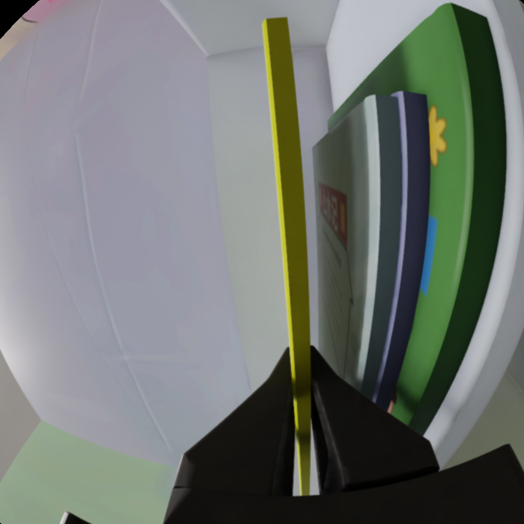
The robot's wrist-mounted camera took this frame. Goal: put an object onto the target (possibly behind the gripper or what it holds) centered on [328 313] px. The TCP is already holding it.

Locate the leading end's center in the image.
(301, 298)
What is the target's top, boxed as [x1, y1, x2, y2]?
[311, 92, 364, 493]
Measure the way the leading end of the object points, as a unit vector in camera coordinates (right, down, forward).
[1.00, -0.06, -0.06]
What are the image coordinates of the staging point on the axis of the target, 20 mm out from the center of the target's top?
(293, 315)
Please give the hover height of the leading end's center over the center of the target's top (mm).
15 mm
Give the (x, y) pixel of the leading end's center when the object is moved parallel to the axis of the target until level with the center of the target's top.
(326, 296)
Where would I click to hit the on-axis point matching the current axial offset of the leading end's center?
(302, 314)
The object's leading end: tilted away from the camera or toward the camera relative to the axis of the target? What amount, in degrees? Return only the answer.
away, 1 deg
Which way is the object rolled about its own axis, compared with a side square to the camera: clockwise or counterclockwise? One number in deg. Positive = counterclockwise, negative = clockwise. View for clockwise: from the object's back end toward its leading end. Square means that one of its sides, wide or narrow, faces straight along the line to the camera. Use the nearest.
-28
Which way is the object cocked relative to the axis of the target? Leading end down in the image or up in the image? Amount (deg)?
0 deg
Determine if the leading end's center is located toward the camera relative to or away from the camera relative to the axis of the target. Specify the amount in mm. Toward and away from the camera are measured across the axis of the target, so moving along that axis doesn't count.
Unclear from this view: somewhere between 3 mm toward and 17 mm away. I'd look again from closer, or from another side.
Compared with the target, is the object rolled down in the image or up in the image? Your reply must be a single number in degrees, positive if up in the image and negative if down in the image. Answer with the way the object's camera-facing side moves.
1
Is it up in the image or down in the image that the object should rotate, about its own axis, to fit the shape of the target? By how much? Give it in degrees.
down, 1 deg
